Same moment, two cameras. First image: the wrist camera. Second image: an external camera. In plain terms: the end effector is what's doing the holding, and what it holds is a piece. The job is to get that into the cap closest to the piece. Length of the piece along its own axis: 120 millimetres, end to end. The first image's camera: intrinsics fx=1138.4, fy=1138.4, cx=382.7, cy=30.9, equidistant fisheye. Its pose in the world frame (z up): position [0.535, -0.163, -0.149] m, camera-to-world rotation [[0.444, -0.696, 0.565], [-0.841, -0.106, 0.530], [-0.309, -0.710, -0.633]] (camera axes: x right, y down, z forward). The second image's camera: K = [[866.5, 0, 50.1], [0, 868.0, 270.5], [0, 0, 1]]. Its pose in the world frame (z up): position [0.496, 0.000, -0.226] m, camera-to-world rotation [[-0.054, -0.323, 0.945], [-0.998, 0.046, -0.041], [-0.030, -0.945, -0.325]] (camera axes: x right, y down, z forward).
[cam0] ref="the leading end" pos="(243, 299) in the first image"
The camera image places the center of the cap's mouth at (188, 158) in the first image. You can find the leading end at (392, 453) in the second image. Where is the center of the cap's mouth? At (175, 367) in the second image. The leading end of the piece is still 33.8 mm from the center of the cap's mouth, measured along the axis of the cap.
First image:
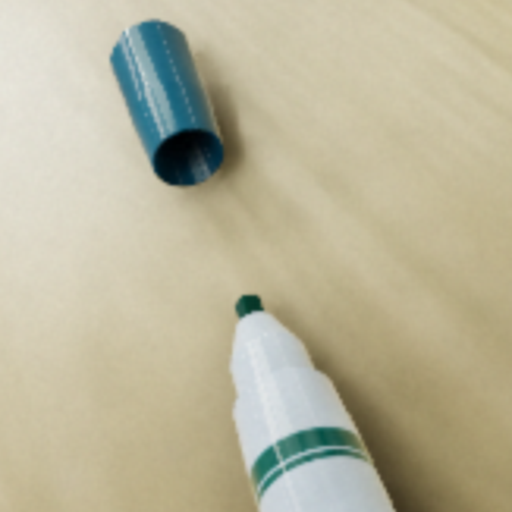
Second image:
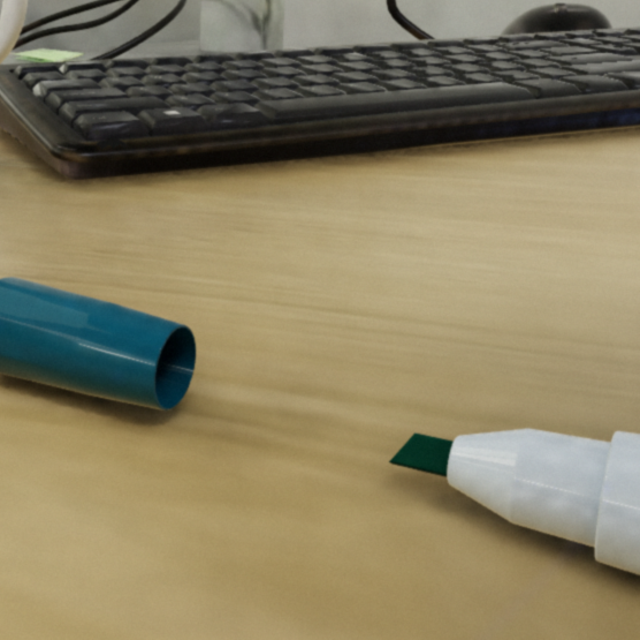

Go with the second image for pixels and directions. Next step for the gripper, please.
Tilt the piece's back end 2° down in the image and 2° away from the camera, pivoting on its leading end. Move the piece 3.9 mm up in the image. Then push it straight in.
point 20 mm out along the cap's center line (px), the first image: (215, 228)
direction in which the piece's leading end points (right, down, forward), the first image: [-0.33, -0.49, 0.81]
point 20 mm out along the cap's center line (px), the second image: (298, 399)
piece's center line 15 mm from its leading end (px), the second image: (515, 481)
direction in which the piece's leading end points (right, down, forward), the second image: [-0.79, -0.11, 0.60]
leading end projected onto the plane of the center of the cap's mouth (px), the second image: (173, 392)
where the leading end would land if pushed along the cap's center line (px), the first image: (194, 173)

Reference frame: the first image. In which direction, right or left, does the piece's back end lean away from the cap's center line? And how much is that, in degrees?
1° left
